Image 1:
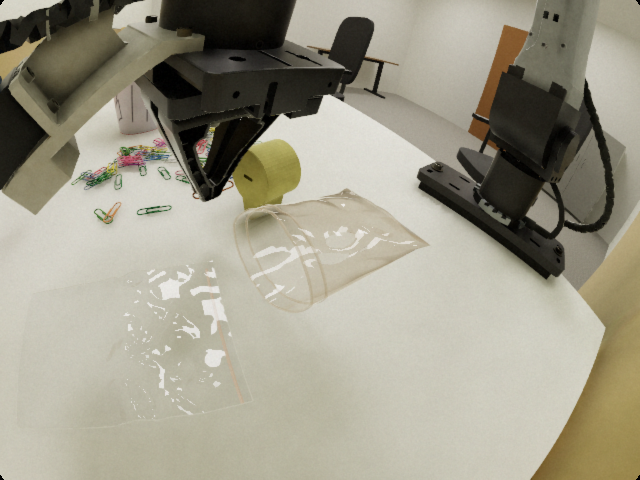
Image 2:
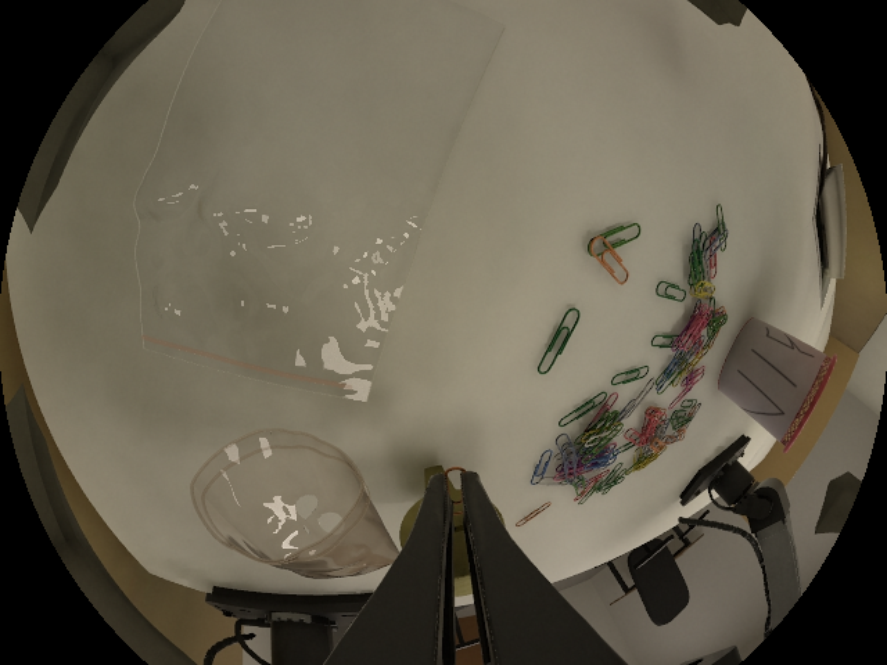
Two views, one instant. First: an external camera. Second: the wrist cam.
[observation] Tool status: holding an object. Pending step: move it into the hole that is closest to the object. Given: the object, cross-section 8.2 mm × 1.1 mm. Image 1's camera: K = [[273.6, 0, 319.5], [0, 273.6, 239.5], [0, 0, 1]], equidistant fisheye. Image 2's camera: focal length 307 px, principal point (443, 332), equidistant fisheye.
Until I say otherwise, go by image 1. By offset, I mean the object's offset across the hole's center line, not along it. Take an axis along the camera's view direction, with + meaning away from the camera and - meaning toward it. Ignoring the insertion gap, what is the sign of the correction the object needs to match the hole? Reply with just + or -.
-
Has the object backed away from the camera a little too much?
Yes
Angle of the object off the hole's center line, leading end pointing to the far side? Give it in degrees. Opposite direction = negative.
+1
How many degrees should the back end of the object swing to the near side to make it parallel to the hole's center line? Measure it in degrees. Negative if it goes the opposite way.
-1
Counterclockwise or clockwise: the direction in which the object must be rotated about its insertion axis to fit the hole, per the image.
counterclockwise
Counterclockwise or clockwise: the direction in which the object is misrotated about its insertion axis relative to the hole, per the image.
clockwise
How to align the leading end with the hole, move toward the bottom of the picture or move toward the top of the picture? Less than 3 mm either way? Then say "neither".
neither
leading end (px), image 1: (232, 182)
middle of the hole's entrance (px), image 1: (248, 178)
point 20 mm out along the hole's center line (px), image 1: (224, 187)
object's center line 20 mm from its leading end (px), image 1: (208, 191)
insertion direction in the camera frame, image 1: [0.63, -0.44, 0.64]
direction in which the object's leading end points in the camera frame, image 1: [0.63, -0.41, 0.66]
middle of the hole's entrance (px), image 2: (452, 530)
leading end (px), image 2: (457, 514)
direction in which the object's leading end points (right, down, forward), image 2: [0.08, 0.87, 0.48]
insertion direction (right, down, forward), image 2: [0.09, 0.89, 0.45]
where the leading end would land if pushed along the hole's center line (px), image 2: (459, 526)
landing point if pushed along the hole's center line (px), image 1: (245, 177)
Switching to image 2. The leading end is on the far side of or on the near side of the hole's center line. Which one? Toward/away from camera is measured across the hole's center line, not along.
far side
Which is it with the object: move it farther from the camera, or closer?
Move it closer to the camera, 1 mm.
